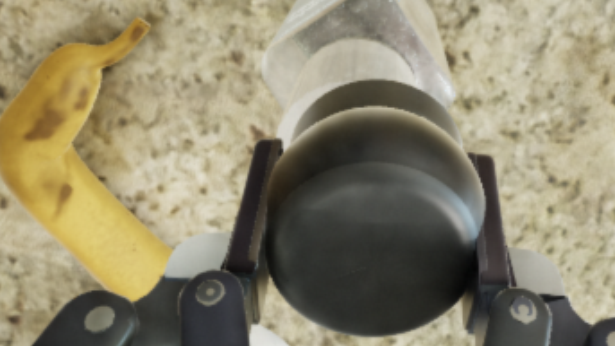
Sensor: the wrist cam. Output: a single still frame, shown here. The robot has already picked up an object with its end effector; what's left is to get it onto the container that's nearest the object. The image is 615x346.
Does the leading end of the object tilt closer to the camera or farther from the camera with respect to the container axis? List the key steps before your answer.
If it were straight, the object would be seen about 26° from end-on
It's seen about 31° from end-on
Its tail end leans 31 - 26 = 5° farther from the camera, so its leading end points closer to the camera
So: closer
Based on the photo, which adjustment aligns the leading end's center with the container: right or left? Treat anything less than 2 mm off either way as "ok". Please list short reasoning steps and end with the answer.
Leading end at [376, 157], container at [350, 151]
Gap along the axis ≈ 2.8 mm
Pushed straight on, it lands at [376, 152]
Its miss has a component of 26.2 px right
Scale that way ≈ 3.59 px/mm
Offset = 26.2 / 3.59 = 7.3 mm
So: left
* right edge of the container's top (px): [426, 156]
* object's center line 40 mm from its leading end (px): [373, 253]
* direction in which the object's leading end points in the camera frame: [-0.04, -0.37, 0.93]
